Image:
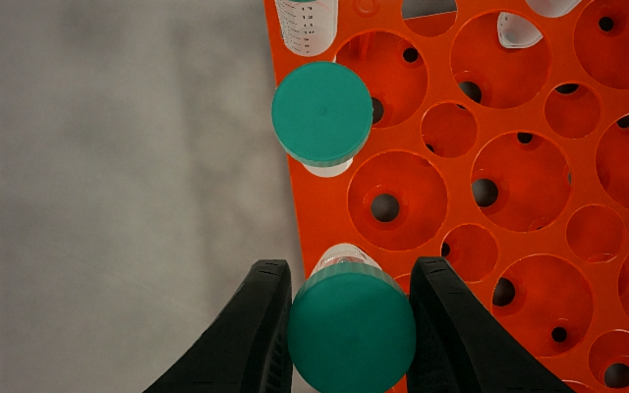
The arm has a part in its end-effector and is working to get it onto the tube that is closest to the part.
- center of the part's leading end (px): (350, 322)
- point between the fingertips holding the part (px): (349, 298)
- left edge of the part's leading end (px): (289, 322)
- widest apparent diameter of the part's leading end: 123 px
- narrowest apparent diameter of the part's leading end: 121 px
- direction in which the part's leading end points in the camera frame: [0.03, -0.06, 1.00]
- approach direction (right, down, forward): [0.03, 0.06, 1.00]

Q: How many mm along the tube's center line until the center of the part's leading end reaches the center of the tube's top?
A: Unclear when looking along the axis: roughly 15 to 30 mm. A look from the side would settle it.
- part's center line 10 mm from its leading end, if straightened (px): (352, 330)
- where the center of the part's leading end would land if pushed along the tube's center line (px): (348, 310)

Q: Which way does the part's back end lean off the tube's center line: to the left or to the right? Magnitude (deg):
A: 0 deg

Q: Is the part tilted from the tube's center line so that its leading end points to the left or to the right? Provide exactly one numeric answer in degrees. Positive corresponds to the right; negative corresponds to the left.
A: 0

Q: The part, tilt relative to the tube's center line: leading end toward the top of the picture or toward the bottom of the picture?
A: up

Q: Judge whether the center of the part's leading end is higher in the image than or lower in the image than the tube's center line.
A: lower

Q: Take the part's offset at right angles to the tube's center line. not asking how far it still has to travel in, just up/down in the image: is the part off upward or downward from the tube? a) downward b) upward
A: a
